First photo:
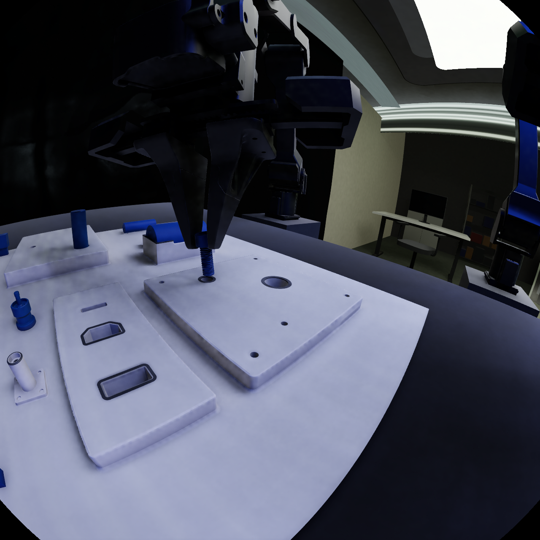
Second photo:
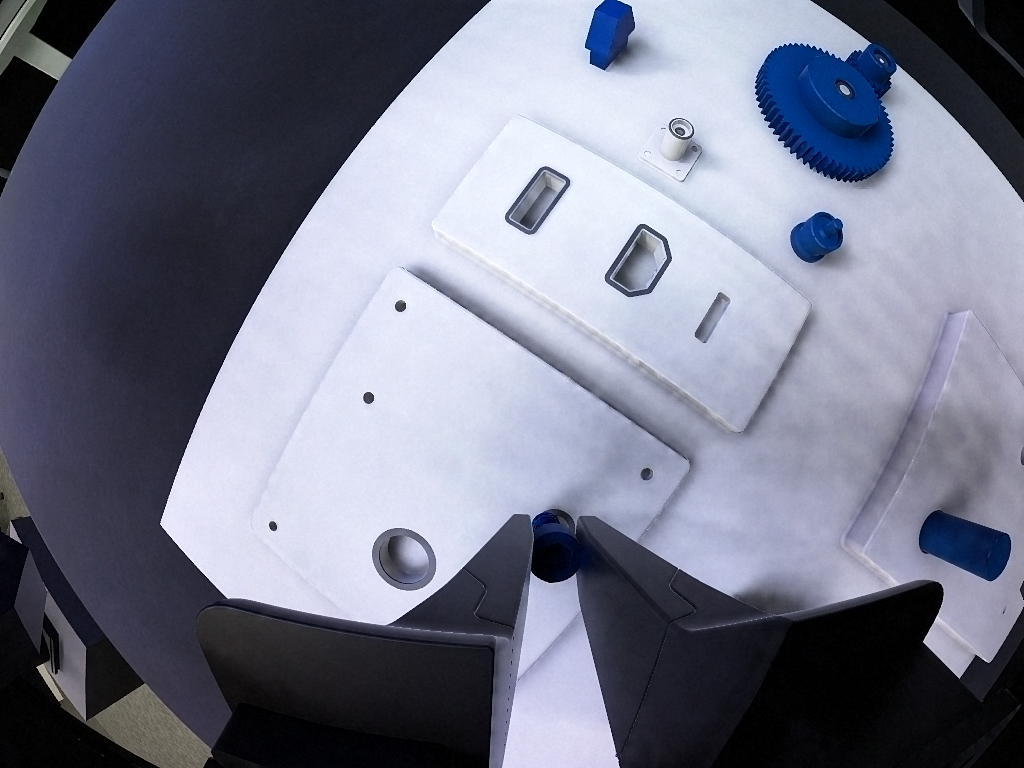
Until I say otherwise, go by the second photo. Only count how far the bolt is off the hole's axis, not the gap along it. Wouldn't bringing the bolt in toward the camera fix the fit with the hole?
No
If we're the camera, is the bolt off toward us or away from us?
toward us
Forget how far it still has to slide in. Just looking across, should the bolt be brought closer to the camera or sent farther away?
farther away
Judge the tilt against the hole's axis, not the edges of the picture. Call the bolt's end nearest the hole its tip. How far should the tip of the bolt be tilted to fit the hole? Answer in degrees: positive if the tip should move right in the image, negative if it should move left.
+7°
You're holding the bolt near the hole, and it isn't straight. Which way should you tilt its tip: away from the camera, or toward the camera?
toward
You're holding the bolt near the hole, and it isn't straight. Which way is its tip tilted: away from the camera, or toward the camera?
away
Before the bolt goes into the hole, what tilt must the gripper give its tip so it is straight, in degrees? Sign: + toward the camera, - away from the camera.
+3°
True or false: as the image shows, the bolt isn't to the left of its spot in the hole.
False
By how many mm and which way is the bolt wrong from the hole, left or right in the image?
3 mm left
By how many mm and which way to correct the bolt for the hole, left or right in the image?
3 mm right
